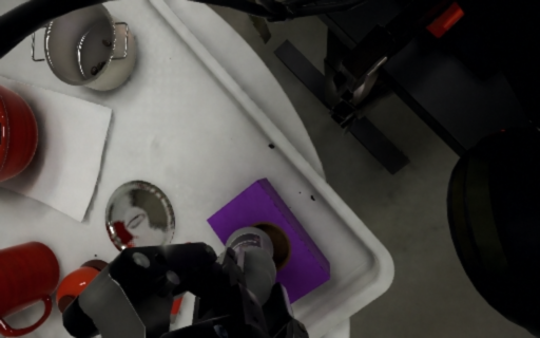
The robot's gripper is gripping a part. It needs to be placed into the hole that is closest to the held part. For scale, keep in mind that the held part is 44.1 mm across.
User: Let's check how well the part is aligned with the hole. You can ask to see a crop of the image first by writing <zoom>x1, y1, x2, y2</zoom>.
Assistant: <zoom>180, 150, 360, 330</zoom>
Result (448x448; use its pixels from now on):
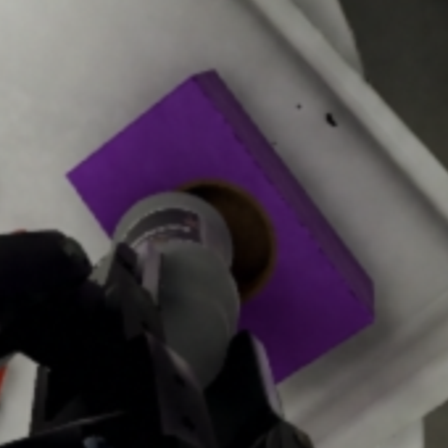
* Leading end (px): x=171, y=250
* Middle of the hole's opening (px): x=211, y=243
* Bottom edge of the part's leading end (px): x=171, y=310
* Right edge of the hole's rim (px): x=270, y=248
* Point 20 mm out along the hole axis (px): x=198, y=263
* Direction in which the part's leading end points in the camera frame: [-0.09, -0.04, 1.00]
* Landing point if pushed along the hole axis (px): x=180, y=240
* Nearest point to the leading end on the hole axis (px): x=204, y=254
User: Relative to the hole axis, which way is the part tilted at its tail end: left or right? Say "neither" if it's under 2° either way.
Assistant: Right
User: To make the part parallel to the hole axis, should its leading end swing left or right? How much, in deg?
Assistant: Right, 18°
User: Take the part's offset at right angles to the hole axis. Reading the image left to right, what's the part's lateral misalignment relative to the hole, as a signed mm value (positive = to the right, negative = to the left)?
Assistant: -12 mm
